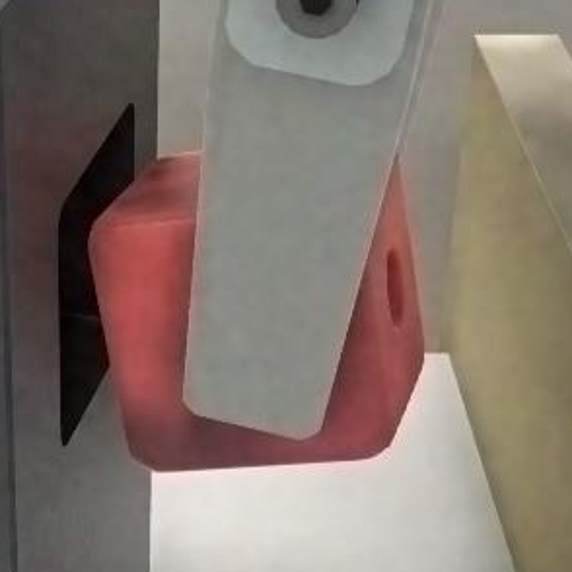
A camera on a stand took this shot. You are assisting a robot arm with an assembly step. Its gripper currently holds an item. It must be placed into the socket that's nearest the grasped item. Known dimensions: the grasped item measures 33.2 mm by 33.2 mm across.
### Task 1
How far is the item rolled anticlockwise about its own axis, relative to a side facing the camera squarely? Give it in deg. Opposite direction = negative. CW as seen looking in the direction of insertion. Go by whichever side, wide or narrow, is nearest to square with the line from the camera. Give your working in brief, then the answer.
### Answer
Across its leading end, its midline runs from (115, 190) to (160, 429)
Square to the camera, that would run from (127, 185) to (149, 438)
So it's rolled about 18° anticlockwise
=> 18

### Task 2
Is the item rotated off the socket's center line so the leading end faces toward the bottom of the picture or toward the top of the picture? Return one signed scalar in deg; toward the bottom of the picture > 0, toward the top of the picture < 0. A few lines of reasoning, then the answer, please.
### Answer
Leading end at (138, 312)
30 mm back along its center line: (369, 290)
If it were straight, that would be at (371, 345)
The difference has a component of 53.8 px toward the top of the picture
At about 8.14 px/mm, that's 53.8 / 8.14 = 6.6 mm
Its tail end leans asin(6.6 / 30) = 13° that way, so its leading end points toward the bottom of the picture
=> 13

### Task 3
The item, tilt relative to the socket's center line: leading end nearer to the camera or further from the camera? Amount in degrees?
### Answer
Further, 6°

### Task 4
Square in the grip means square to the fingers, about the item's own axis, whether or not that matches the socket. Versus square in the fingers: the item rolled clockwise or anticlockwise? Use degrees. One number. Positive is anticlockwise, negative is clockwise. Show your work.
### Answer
Across its leading end, its midline runs from (115, 190) to (160, 429)
Square in the fingers, that would run from (110, 196) to (164, 421)
So it's rolled about 8° clockwise
=> -8

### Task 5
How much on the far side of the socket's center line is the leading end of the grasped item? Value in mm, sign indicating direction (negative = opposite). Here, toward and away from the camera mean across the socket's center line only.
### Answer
1.6

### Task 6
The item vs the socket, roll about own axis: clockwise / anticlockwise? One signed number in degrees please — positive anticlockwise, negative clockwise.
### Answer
-10

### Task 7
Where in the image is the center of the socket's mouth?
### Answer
(98, 273)

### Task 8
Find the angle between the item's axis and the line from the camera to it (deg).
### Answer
72°

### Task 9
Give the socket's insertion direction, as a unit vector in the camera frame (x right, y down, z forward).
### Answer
[-0.96, -0.16, 0.24]

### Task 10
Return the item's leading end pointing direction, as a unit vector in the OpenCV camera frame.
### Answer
[-0.93, 0.05, 0.35]

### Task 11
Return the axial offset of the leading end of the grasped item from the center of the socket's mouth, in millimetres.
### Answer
5.5 mm

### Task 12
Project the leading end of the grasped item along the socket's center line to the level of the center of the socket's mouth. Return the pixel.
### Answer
(96, 306)
